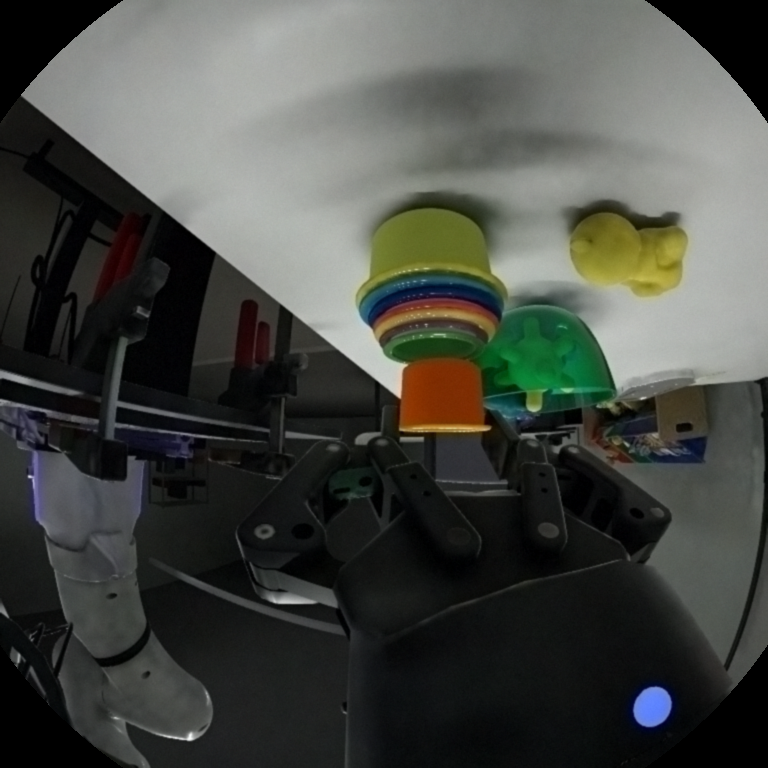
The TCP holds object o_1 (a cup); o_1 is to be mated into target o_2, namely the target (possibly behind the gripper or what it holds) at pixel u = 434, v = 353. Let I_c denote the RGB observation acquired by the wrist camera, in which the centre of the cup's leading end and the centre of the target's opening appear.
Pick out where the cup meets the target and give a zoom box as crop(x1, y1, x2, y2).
crop(360, 280, 560, 480)
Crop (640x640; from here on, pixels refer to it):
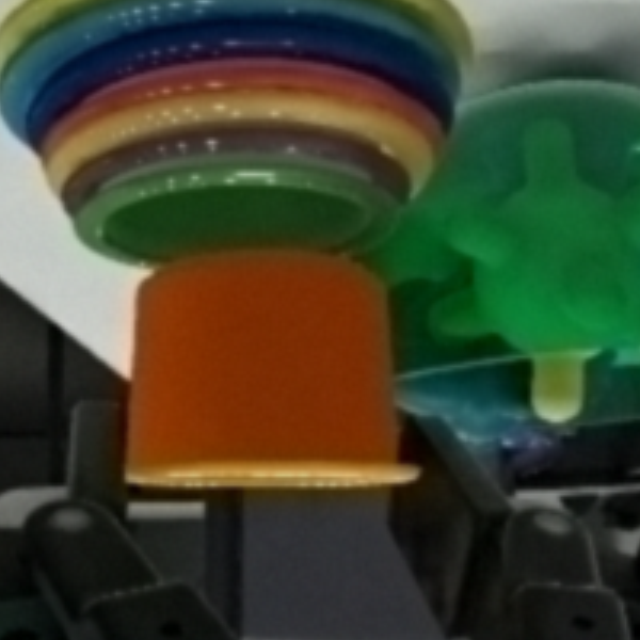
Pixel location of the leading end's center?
[260, 277]
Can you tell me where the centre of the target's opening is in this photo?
[237, 234]
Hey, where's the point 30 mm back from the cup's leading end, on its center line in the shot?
[262, 457]
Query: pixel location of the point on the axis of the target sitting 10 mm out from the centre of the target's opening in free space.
[238, 292]
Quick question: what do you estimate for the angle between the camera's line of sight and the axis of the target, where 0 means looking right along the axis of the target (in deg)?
72°
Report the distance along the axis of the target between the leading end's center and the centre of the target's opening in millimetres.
7 mm
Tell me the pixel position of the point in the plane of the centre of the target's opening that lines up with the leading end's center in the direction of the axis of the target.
[259, 237]
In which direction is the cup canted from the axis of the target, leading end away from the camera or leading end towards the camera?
Towards
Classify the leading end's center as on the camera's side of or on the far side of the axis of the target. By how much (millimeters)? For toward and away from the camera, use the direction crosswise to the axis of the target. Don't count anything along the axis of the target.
Far side, 2 mm
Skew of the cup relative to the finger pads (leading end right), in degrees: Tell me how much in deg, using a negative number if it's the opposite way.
-1
